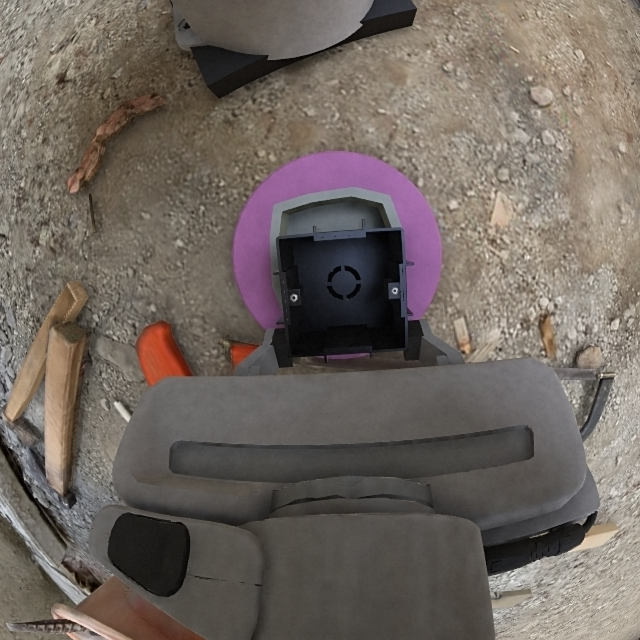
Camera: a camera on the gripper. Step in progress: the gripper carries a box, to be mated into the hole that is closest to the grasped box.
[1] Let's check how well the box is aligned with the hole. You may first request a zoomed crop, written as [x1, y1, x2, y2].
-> [200, 170, 520, 490]
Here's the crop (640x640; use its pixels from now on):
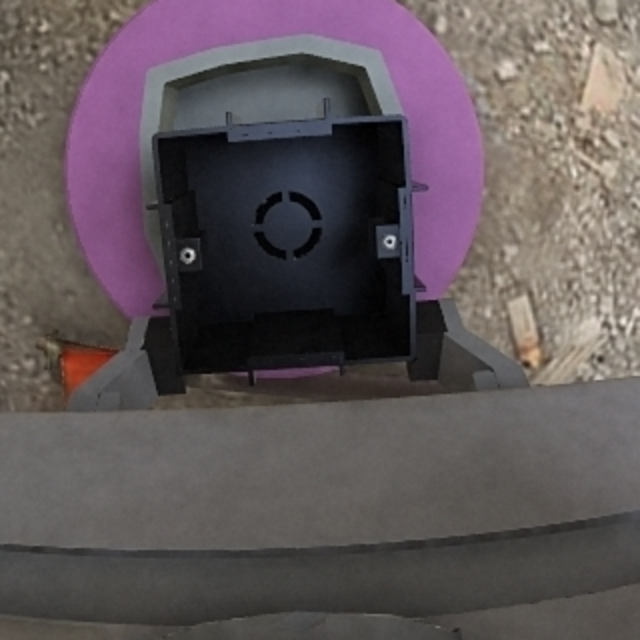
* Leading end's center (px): x=287, y=225
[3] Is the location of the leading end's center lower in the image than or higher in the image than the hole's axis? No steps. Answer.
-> Lower
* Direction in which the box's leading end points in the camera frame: [0.07, -0.24, 0.97]
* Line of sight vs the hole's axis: 3 degrees
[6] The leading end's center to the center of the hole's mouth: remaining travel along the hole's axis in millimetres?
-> Hard to tell from nearly end-on: about 0 to 21 mm. A look from the side would help.
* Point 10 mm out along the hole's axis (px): x=271, y=174
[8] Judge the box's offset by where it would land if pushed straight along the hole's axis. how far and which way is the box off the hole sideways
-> 5 mm right
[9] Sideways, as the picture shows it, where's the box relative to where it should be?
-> Too far right
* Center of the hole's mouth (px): x=272, y=173
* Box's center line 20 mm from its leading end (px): x=287, y=234
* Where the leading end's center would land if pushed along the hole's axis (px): x=287, y=224
